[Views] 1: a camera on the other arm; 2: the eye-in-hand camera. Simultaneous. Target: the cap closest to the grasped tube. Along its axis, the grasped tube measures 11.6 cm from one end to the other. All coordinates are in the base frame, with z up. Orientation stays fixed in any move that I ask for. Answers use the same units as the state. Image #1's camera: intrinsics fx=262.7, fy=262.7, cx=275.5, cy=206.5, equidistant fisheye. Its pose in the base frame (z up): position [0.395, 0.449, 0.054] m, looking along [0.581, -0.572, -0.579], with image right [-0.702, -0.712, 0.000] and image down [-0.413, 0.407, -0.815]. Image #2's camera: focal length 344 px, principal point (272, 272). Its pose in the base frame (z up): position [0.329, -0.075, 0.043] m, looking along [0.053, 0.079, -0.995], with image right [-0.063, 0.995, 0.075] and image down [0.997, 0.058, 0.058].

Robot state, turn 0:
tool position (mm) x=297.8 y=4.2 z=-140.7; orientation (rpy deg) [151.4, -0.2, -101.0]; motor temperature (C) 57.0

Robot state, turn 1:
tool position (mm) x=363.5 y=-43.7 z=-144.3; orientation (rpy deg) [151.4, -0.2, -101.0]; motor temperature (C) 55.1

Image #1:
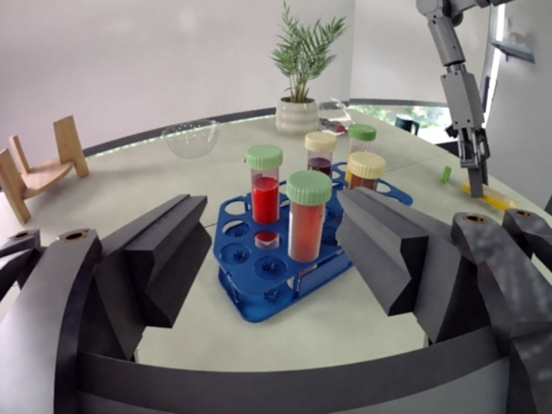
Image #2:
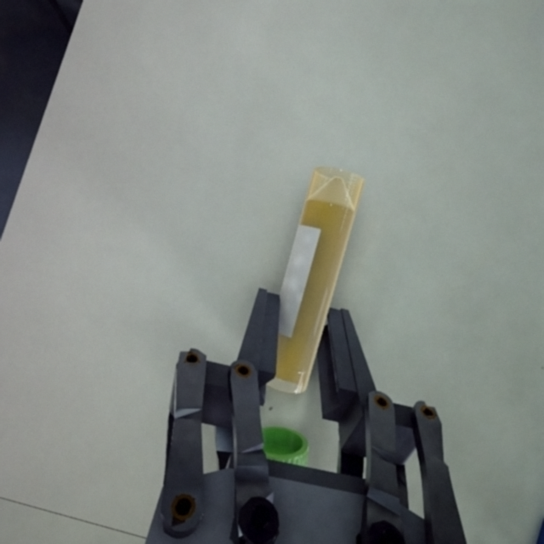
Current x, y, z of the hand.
x=363.5 y=-43.7 z=-144.3
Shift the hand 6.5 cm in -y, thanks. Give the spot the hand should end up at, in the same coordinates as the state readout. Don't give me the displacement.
x=363.5 y=-108.7 z=-144.3
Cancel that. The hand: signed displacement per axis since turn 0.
x=65.7 y=-47.9 z=-3.6
